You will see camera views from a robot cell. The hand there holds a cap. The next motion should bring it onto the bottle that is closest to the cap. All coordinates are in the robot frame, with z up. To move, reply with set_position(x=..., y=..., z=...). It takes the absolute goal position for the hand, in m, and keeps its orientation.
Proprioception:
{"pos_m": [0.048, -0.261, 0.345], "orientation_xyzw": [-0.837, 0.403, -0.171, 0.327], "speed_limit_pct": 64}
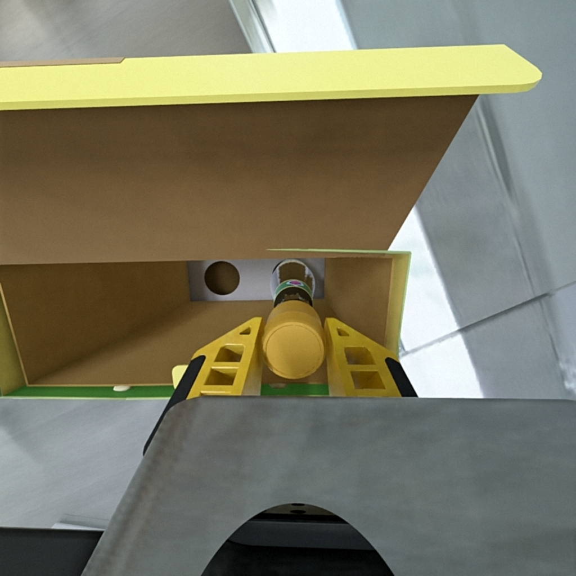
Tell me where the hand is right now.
[0.048, -0.261, 0.345]

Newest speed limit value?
64%
